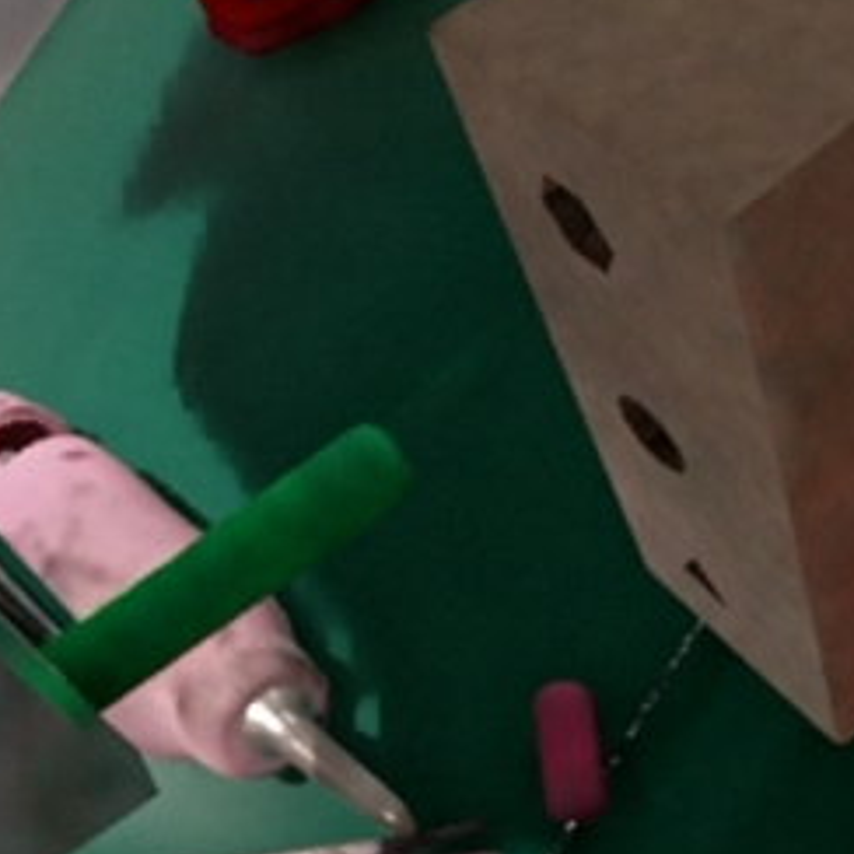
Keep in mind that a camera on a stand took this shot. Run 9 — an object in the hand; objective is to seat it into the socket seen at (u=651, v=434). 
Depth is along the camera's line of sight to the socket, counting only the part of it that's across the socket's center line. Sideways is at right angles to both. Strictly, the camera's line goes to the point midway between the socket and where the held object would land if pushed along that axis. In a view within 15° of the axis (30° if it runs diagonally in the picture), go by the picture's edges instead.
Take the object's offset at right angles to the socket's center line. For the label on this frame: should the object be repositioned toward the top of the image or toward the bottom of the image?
Bottom
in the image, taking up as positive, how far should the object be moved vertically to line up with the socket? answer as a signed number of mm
-9.6 mm
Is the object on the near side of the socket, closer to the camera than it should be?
No
